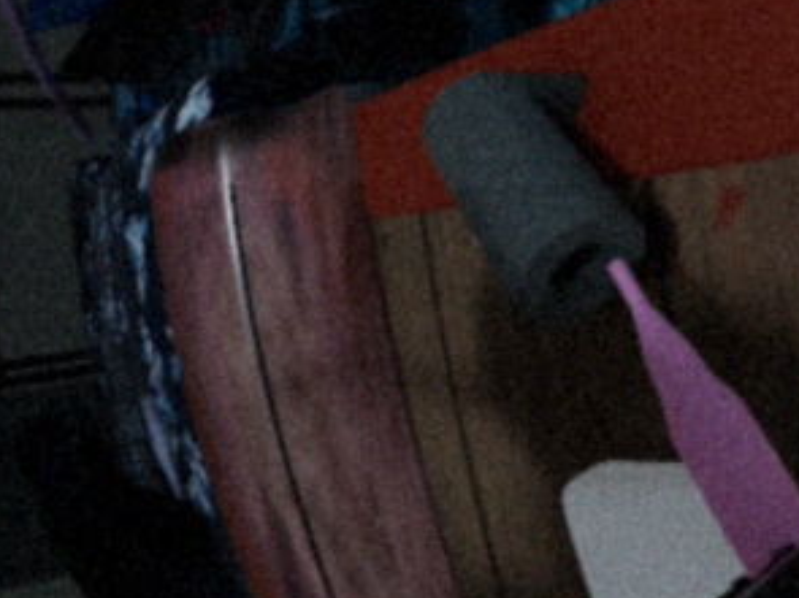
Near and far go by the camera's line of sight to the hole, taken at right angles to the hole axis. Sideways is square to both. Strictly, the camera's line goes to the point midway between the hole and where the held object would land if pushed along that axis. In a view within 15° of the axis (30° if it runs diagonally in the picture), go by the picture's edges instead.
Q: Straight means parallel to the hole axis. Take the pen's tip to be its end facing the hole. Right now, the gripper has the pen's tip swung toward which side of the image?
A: Right

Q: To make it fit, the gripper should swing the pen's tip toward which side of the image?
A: Left

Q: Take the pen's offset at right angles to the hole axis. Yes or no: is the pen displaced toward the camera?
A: Yes

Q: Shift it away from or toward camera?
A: Away

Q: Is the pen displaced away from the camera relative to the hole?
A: No

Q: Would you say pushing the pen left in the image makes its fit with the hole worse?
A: No

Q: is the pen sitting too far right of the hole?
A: yes
